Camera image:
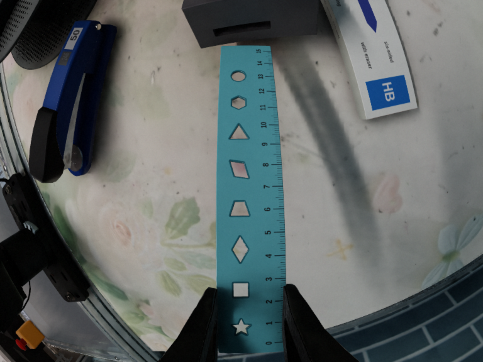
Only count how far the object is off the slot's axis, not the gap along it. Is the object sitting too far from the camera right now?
Yes
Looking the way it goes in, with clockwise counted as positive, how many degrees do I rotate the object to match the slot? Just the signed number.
-11
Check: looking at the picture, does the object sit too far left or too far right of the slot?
Too far right
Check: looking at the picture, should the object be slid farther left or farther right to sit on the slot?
Farther left
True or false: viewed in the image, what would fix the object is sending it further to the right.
False
